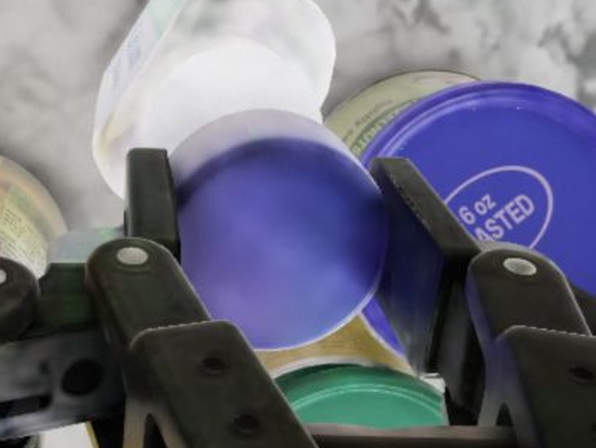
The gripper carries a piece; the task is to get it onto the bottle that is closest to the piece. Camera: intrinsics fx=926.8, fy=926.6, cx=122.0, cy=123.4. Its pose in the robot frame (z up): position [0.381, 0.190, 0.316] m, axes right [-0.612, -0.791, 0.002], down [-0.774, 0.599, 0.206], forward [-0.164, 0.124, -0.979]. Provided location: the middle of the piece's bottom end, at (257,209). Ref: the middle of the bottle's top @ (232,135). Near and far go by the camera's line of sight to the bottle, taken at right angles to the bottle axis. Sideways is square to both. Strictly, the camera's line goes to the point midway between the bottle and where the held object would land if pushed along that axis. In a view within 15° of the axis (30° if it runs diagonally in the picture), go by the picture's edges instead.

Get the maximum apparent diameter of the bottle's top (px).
181
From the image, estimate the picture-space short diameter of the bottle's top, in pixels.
173
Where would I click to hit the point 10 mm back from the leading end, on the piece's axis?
(267,232)
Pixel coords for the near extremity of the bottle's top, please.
(191,55)
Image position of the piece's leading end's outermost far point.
(300,293)
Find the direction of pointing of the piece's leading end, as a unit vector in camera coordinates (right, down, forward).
[-0.05, -0.31, 0.95]
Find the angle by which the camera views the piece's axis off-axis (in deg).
26
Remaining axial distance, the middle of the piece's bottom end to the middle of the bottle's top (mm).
Hard to tell when looking along the axis: roughly 10 to 29 mm. A look from the side would settle it.
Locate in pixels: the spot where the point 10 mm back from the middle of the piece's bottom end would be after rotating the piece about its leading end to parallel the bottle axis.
(265,226)
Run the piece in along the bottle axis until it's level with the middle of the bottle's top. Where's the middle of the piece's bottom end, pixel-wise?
(244,183)
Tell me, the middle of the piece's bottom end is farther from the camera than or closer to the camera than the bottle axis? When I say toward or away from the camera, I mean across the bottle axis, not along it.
Farther
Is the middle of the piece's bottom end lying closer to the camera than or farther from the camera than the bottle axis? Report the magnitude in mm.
10.1 mm farther
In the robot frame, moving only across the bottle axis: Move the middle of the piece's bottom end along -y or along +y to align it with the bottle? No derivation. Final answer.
-y
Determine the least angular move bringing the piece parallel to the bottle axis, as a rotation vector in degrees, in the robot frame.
[2, 7, 0]
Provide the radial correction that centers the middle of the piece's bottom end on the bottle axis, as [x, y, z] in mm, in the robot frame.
[9.6, -4.0, 0.0]
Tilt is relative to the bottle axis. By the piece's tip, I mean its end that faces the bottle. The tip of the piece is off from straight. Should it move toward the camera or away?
away
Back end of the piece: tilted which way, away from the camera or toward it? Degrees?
Away from the camera, 7°
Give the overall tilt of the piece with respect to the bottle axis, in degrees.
7
